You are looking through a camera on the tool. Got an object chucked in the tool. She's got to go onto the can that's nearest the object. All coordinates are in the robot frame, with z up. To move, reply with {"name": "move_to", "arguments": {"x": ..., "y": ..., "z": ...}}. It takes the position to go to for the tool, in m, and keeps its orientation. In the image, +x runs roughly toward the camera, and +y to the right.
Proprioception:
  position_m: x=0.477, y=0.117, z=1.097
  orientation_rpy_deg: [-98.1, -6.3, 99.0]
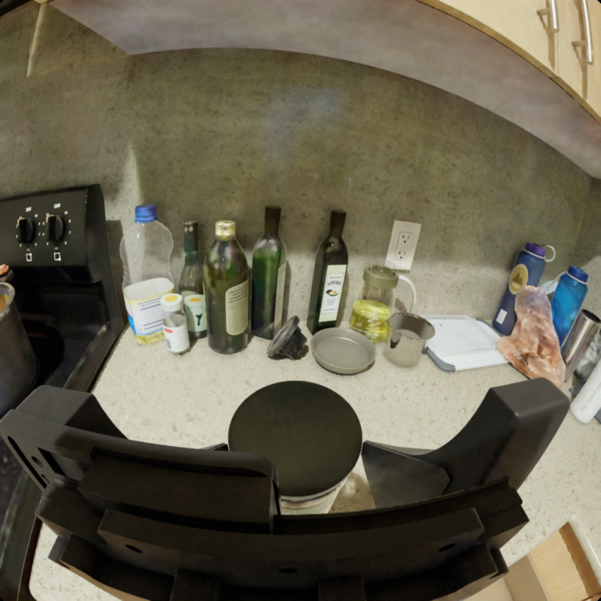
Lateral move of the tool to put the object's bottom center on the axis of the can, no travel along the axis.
{"name": "move_to", "arguments": {"x": 0.479, "y": 0.117, "z": 1.097}}

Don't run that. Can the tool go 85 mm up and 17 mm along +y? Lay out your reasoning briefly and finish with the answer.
Now at x=0.477, y=0.117, z=1.097
Move by x=0.000, y=0.017, z=0.085
x: 0.477 + 0.000 = 0.477
y: 0.117 + 0.017 = 0.134
z: 1.097 + 0.085 = 1.182
Answer: {"name": "move_to", "arguments": {"x": 0.477, "y": 0.134, "z": 1.182}}

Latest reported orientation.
[-98.1, -6.3, 99.0]
